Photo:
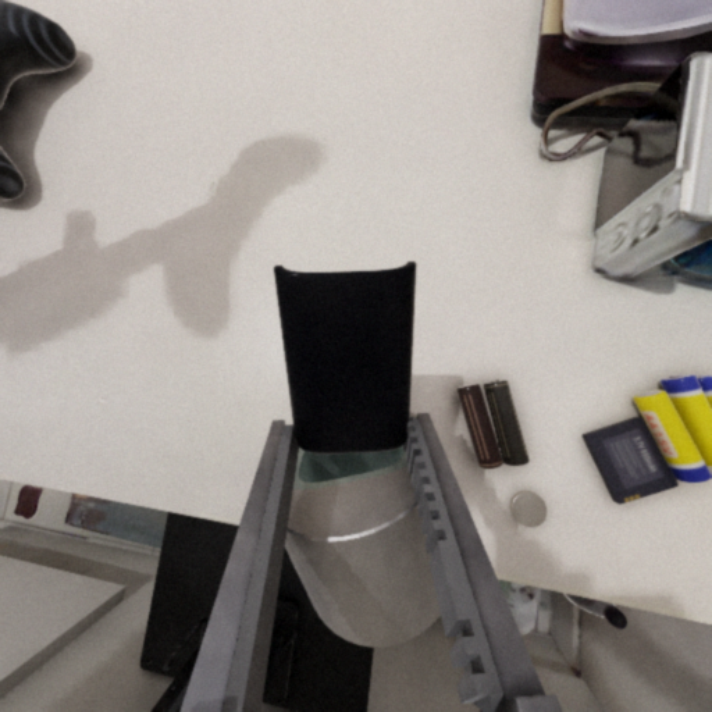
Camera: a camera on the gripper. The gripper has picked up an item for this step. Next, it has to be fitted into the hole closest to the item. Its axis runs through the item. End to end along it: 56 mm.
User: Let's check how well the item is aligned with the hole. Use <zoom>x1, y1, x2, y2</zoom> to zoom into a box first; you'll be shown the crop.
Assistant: <zoom>120, 180, 530, 590</zoom>
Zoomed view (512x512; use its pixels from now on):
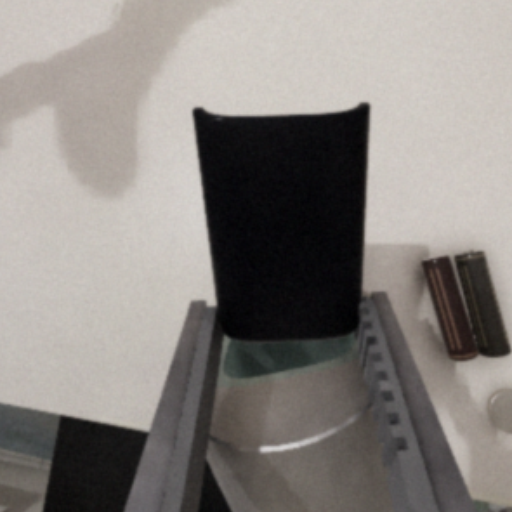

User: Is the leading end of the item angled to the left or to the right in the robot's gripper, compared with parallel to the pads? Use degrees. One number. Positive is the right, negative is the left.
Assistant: 0

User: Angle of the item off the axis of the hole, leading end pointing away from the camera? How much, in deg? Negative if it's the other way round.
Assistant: 3

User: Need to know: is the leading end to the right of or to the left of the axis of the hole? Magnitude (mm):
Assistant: 2.0 mm right

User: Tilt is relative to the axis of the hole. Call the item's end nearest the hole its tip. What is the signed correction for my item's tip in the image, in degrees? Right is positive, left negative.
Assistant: 12°

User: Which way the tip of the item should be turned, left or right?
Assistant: It should be turned to the right.

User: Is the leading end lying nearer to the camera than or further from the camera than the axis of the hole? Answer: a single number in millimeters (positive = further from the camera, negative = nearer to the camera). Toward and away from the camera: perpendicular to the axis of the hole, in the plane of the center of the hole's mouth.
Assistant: -8.0

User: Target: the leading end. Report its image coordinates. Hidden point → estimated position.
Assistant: (290, 326)

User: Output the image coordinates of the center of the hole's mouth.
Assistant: (288, 341)

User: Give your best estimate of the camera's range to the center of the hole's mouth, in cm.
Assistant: 10.8 cm

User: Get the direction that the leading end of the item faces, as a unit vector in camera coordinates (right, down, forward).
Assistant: [0.03, 0.94, 0.34]

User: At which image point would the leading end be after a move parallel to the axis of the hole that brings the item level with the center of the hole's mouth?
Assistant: (300, 357)

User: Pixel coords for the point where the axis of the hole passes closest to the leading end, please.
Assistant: (278, 312)
